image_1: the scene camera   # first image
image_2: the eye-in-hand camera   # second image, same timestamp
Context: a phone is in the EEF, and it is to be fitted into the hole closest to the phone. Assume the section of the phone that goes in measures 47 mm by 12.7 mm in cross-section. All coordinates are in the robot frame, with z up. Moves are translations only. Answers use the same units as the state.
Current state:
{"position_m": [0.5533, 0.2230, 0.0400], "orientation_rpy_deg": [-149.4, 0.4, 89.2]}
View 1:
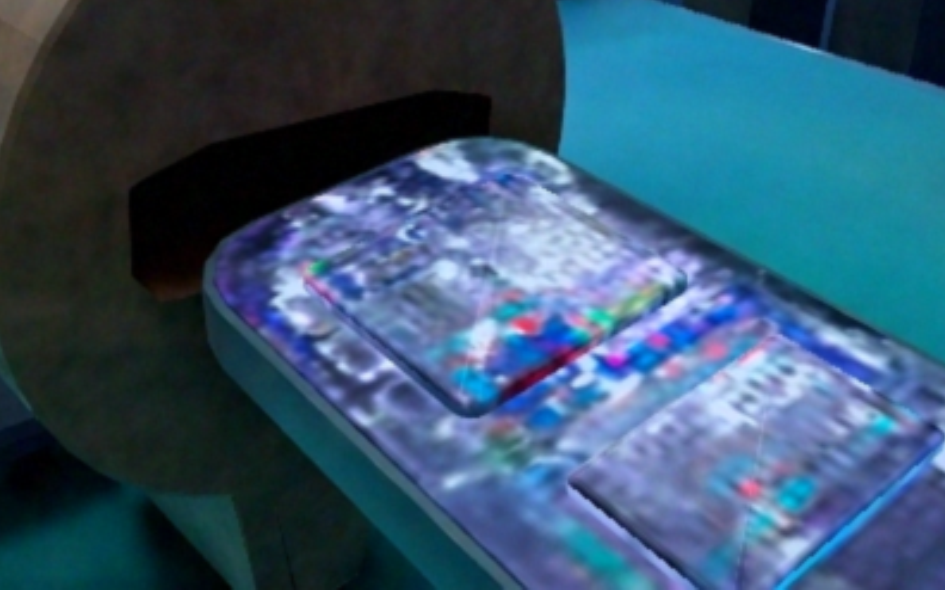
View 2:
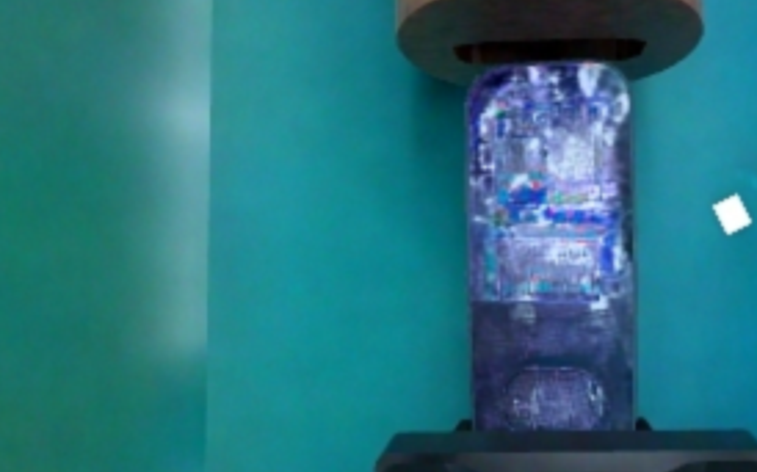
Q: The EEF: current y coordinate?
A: 0.2230
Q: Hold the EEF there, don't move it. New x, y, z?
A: [0.5533, 0.2230, 0.0400]
